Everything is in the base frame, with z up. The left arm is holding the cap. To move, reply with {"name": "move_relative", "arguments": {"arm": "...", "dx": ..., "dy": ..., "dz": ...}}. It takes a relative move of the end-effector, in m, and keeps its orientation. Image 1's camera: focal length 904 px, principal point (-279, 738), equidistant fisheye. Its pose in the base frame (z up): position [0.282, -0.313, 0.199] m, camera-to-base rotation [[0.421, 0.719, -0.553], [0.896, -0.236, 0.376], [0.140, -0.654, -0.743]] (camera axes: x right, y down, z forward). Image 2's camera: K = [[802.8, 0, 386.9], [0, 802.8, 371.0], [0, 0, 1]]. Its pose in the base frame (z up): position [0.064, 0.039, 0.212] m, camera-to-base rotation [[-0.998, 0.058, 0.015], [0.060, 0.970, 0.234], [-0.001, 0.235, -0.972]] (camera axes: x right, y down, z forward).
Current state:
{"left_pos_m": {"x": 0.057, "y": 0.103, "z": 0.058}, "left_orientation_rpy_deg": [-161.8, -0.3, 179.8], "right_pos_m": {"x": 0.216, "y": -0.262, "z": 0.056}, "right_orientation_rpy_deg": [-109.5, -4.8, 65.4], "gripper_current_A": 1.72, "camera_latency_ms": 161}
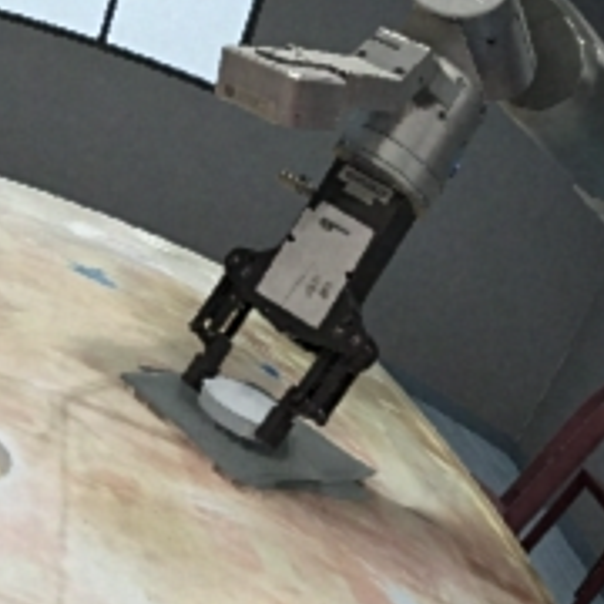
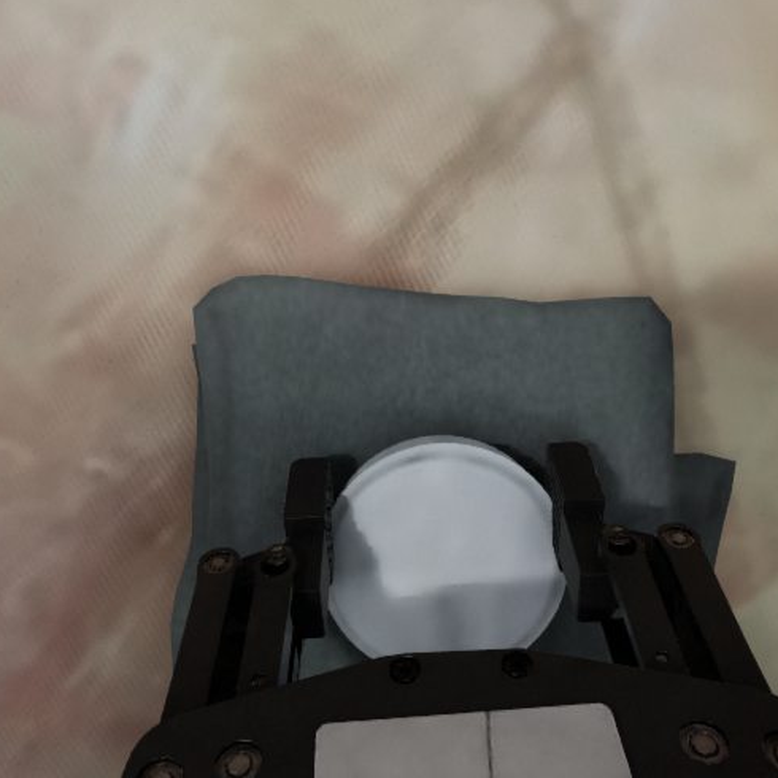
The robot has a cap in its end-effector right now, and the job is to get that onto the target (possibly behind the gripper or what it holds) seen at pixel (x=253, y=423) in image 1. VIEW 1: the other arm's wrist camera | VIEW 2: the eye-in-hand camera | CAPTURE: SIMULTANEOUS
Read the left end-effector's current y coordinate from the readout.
0.103

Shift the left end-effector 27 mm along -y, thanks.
{"name": "move_relative", "arguments": {"arm": "left", "dx": 0.000, "dy": -0.027, "dz": 0.000}}
